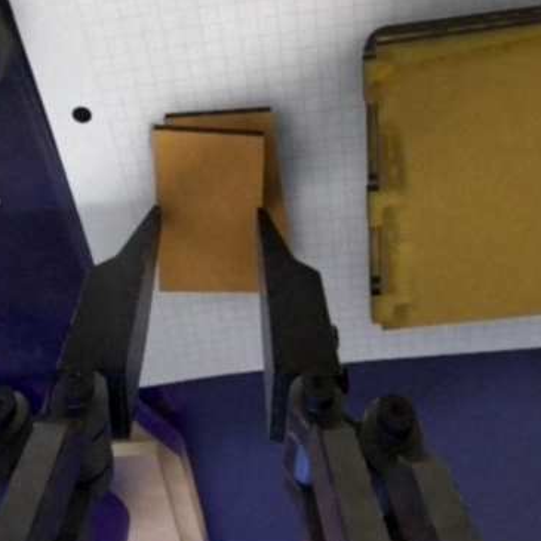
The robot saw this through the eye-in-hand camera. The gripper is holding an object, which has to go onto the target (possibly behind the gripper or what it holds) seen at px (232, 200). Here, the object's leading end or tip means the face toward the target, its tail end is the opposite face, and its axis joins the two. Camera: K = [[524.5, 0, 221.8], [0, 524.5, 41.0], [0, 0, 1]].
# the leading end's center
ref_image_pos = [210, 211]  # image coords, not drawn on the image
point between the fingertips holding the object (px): [209, 210]
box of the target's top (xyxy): [162, 107, 292, 278]
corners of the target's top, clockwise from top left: [162, 119], [278, 107], [292, 270], [194, 278]
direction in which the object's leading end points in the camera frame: [0.01, -0.41, 0.91]
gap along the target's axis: 1.1 mm
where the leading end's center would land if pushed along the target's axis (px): [211, 209]
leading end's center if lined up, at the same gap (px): [232, 202]

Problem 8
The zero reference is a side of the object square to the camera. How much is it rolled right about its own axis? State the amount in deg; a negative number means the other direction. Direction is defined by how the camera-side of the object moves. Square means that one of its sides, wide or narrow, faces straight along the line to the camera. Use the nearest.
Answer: -1

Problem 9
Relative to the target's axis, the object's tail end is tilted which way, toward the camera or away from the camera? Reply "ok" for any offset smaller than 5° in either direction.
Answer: ok

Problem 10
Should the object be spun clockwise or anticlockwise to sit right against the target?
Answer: anticlockwise

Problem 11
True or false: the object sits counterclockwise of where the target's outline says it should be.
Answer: False.

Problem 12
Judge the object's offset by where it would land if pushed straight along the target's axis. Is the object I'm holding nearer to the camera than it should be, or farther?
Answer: It's farther than it should be.

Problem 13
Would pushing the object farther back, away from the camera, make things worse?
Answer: Yes
